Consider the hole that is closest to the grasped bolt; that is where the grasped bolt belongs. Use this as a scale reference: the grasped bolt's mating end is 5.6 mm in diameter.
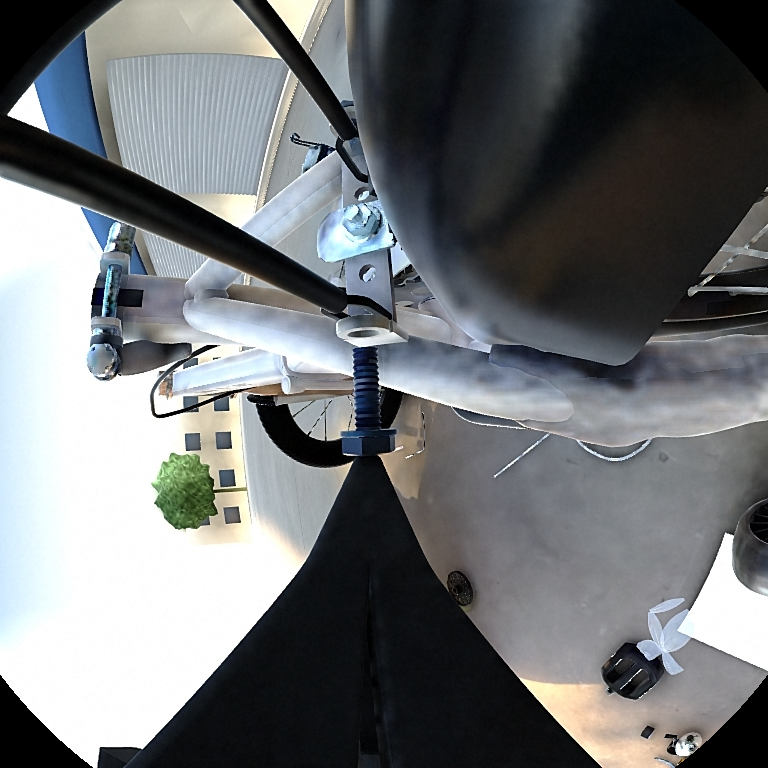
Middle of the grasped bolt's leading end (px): (364, 349)
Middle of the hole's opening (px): (363, 333)
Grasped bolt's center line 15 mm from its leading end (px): (368, 420)
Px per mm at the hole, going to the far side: 1.1
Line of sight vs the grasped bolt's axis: 77°
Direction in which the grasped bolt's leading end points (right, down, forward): [-0.05, -0.99, 0.12]
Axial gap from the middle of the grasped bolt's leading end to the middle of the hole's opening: 4 mm
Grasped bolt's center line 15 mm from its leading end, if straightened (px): (368, 420)
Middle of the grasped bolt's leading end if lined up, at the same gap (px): (364, 352)
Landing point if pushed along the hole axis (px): (364, 330)

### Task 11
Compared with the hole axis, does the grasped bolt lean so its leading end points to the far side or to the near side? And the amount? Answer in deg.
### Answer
1° to the far side

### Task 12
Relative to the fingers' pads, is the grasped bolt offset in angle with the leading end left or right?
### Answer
Left
